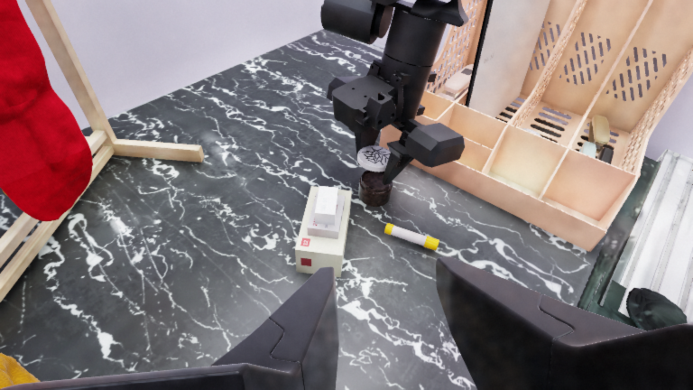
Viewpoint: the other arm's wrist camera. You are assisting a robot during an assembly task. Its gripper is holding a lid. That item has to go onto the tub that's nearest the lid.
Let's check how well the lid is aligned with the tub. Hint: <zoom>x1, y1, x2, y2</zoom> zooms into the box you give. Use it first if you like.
<zoom>320, 140, 420, 240</zoom>
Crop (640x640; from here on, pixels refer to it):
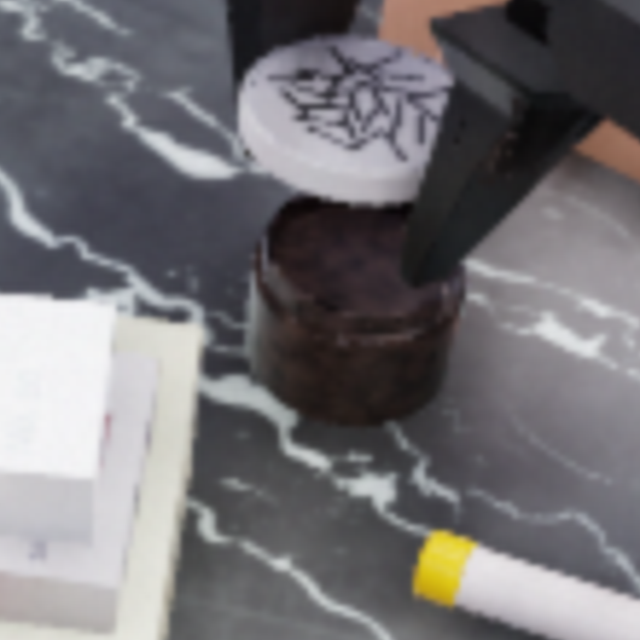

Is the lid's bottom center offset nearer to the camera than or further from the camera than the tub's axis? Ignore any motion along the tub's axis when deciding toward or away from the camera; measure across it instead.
further

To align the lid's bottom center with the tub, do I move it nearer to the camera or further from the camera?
nearer

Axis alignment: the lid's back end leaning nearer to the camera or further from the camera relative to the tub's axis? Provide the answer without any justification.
further
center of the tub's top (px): (363, 247)
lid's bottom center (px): (355, 134)
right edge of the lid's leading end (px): (474, 151)
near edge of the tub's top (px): (353, 316)
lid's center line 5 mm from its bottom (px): (359, 114)
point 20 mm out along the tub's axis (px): (374, 176)
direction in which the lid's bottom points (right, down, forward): [-0.08, 0.75, 0.66]
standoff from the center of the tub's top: 27.3 mm
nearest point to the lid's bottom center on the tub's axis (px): (378, 149)
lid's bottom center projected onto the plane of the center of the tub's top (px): (341, 231)
